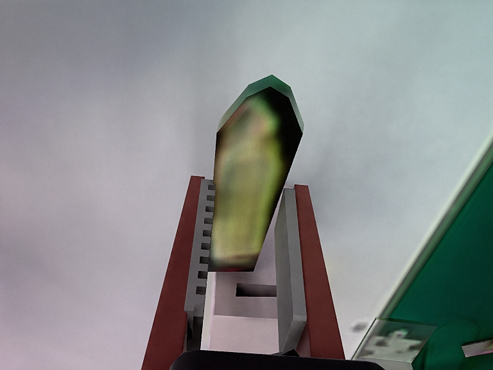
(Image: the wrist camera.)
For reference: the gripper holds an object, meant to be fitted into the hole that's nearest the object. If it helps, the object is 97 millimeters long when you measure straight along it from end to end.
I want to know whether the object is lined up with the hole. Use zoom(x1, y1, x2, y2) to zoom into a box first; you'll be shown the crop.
zoom(90, 60, 350, 320)
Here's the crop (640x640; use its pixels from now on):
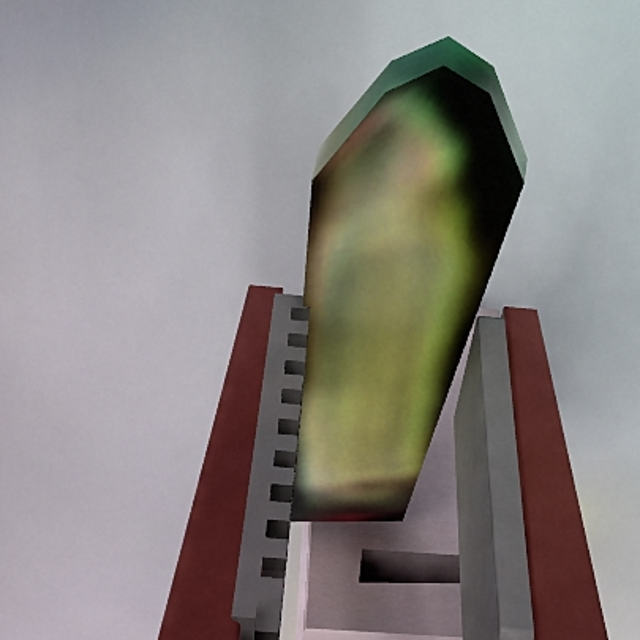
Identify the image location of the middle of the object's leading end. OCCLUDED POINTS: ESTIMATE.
(347, 511)
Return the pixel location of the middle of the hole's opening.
(425, 569)
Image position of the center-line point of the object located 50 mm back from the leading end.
(378, 345)
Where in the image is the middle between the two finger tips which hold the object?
(385, 360)
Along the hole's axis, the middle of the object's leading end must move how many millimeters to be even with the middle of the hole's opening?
1.4 mm
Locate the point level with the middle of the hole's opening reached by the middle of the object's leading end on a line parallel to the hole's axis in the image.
(346, 517)
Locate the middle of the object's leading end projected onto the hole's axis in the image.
(426, 563)
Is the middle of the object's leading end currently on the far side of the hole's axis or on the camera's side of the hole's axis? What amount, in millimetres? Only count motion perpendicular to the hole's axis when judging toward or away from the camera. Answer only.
Far side, 6.9 mm
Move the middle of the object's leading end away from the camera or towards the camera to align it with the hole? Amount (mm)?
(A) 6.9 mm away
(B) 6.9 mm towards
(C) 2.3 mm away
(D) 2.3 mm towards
B
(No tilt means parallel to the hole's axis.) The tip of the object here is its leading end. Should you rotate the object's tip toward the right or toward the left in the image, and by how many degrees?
Toward the right, 2°
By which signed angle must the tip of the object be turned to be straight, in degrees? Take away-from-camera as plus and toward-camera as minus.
-17°
